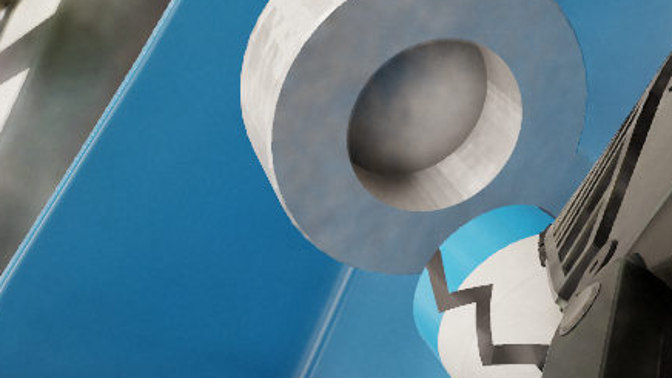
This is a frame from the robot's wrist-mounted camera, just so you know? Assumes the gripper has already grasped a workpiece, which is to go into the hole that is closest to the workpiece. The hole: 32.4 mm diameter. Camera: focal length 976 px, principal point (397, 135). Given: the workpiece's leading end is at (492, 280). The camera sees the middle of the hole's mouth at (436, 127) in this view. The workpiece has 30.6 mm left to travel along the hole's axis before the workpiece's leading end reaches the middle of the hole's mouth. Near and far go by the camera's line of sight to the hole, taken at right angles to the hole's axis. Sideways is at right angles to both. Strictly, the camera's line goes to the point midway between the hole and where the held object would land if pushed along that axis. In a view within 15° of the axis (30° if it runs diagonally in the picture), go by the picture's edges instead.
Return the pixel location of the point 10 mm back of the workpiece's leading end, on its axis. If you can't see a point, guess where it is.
(528, 321)

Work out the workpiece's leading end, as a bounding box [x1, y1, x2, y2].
[412, 203, 567, 352]

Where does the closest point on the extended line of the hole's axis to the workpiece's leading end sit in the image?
(513, 209)

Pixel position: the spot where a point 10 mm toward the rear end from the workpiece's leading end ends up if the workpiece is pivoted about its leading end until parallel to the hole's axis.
(521, 317)

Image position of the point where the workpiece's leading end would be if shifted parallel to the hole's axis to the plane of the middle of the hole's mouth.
(421, 190)

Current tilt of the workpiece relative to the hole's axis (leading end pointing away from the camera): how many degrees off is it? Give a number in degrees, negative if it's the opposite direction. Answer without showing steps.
-9

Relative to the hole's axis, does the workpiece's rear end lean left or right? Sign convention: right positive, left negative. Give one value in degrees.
2

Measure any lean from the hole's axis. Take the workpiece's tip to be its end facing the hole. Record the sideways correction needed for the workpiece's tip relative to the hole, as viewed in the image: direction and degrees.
Right, 2°

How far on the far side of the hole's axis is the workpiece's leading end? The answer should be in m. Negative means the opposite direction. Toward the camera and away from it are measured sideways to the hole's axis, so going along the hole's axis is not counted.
0.008

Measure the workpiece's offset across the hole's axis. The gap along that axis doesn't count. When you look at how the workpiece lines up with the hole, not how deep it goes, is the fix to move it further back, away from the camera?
No

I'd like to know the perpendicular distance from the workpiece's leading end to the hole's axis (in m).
0.012 m
